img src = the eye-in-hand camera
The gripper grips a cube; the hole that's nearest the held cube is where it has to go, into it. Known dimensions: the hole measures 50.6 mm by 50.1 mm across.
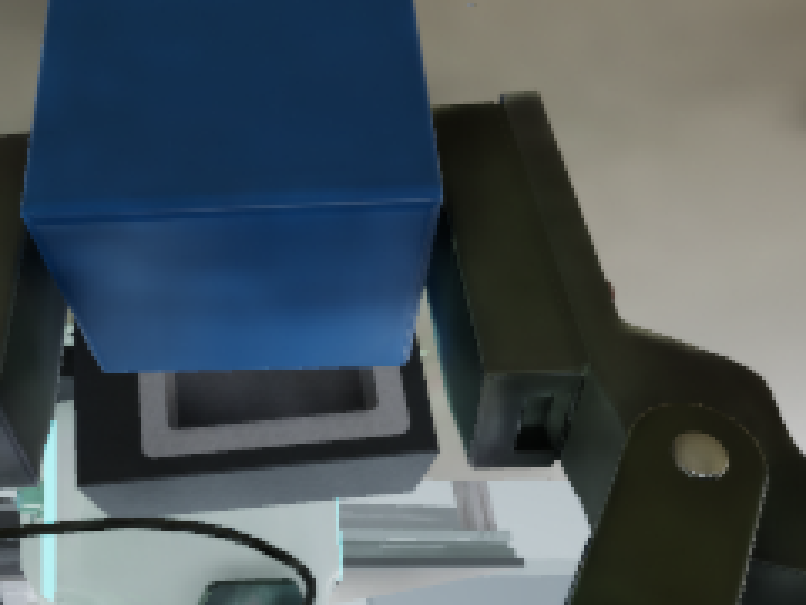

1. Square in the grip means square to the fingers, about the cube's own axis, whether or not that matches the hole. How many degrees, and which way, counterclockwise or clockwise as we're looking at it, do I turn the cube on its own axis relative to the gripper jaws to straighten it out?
2 degrees counterclockwise
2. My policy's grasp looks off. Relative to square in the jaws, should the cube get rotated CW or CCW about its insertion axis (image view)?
CCW
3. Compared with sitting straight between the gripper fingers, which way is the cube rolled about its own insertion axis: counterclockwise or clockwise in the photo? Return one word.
clockwise
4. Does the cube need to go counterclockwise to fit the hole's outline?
Yes
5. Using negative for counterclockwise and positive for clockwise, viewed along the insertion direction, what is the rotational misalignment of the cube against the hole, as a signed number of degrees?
+5°
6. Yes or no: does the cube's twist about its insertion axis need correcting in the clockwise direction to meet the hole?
No
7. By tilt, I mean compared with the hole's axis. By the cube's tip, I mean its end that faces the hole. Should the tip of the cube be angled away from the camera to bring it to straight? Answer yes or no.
yes
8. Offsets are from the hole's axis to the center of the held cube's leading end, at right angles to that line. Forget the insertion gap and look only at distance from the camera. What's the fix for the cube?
Move it away from the camera.
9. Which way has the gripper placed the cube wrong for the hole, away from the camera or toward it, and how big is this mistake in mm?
Toward the camera, 12 mm.
